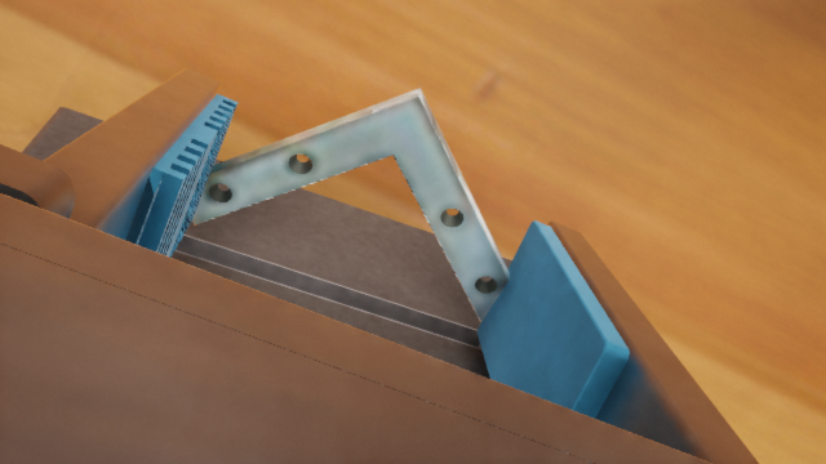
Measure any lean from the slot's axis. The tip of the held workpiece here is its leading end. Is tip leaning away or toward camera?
away
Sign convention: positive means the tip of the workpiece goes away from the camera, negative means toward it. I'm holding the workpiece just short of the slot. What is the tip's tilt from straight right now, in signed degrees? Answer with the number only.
4.5
